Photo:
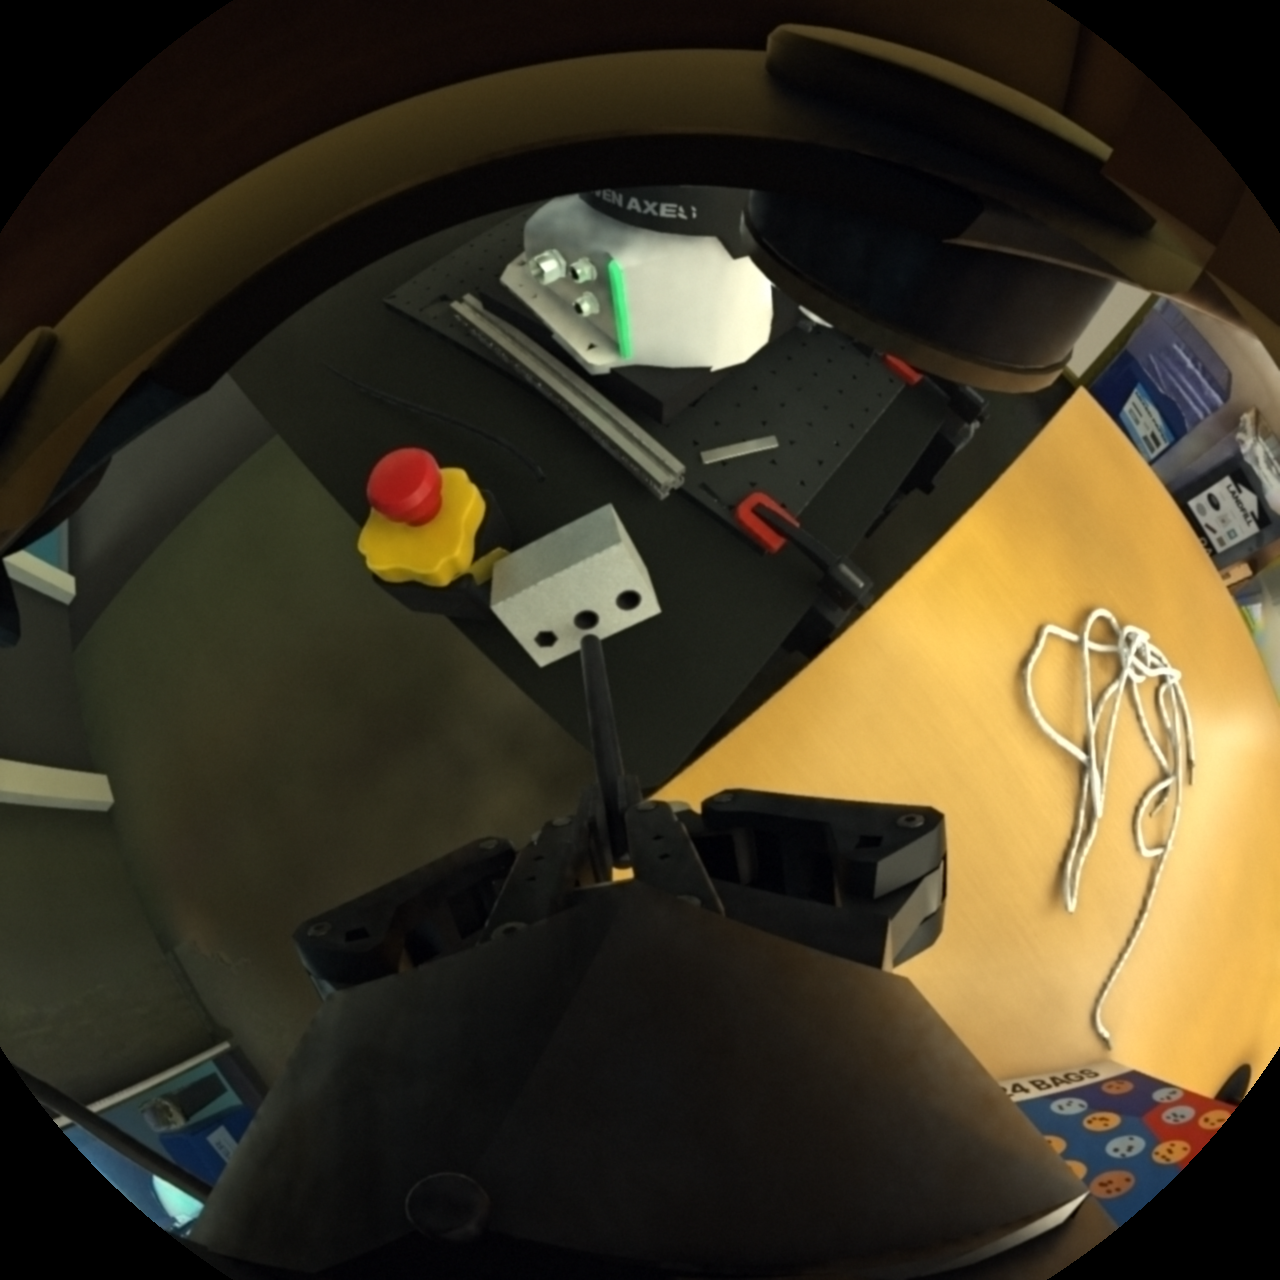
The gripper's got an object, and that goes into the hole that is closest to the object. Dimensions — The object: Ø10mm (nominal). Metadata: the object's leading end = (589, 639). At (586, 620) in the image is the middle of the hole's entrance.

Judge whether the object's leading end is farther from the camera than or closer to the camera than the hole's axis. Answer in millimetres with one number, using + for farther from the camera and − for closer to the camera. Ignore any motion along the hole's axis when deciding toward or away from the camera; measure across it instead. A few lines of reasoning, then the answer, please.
Leading end at (589, 639), hole at (586, 620)
Gap along the axis ≈ 10.7 mm
Pushed straight in, it lands at (587, 625)
Its miss has a component of 5.9 px farther from the camera
Scale that way ≈ 1.55 px/mm
Offset = 5.9 / 1.55 = 3.8 mm
Final answer: 3.8

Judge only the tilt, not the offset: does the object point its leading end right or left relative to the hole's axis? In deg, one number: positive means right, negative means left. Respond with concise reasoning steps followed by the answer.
Leading end at (589, 639)
50 mm back along its center line: (599, 709)
If it were straight, that would be at (602, 719)
The difference has a component of 1.3 px left
At about 2.43 px/mm, that's 1.3 / 2.43 = 0.5 mm
Its back end leans asin(0.5 / 50) = 1° that way, so its leading end points right
Final answer: 1

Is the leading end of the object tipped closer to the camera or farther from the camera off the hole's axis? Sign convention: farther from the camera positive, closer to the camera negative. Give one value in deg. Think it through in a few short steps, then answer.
Leading end at (589, 639)
50 mm back along its center line: (599, 709)
If it were straight, that would be at (602, 719)
The difference has a component of 9.4 px closer to the camera
At about 1.56 px/mm, that's 9.4 / 1.56 = 6.0 mm
Its back end leans asin(6.0 / 50) = 7° that way, so its leading end points farther from the camera
Final answer: 7
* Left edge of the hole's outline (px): (575, 621)
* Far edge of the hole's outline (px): (587, 628)
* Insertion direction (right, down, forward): [-0.18, -0.66, 0.73]
